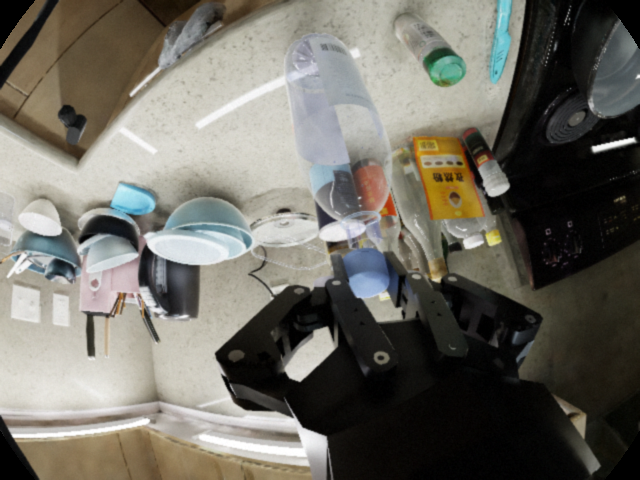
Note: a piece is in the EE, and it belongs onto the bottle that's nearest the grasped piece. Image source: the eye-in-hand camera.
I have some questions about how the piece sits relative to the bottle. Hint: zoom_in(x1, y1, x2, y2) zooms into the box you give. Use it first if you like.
zoom_in(290, 230, 390, 330)
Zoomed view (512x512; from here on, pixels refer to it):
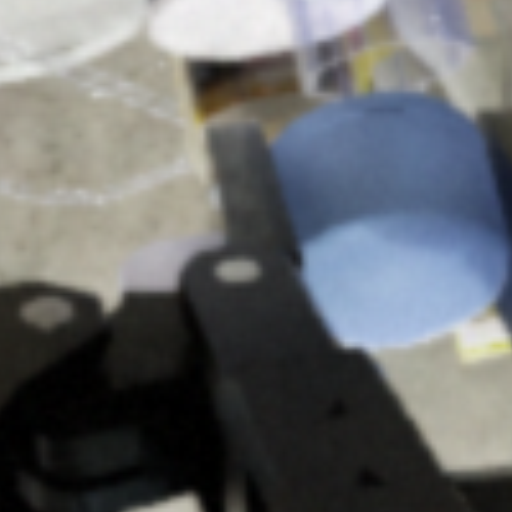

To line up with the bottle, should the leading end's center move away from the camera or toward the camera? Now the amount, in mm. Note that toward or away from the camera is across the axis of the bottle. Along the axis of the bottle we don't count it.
Hard to tell from this view: somewhere between 5.0 mm away and 16.0 mm away. A closer look or another angle would help.

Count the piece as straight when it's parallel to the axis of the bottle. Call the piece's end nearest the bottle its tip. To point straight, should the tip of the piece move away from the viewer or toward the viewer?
toward

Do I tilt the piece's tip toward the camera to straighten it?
Yes.
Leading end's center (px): [372, 170]
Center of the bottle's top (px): [387, 70]
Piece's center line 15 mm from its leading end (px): [390, 263]
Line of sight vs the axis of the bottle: 73°
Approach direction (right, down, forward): [-0.15, -0.93, 0.34]
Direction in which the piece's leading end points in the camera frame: [-0.04, -0.69, 0.72]
